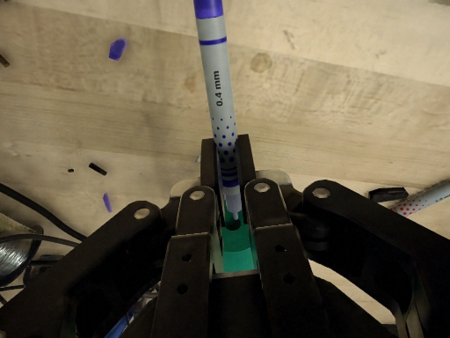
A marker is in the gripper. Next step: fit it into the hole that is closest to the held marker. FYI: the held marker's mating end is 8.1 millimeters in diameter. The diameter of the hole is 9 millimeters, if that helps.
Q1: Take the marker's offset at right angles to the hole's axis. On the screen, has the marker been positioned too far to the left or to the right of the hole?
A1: It has been positioned too far to the right.
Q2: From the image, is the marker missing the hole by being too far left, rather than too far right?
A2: No
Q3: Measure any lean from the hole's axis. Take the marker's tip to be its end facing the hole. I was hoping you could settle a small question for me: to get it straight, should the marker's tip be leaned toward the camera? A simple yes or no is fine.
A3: No
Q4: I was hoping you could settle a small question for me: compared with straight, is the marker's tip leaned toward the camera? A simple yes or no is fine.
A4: Yes
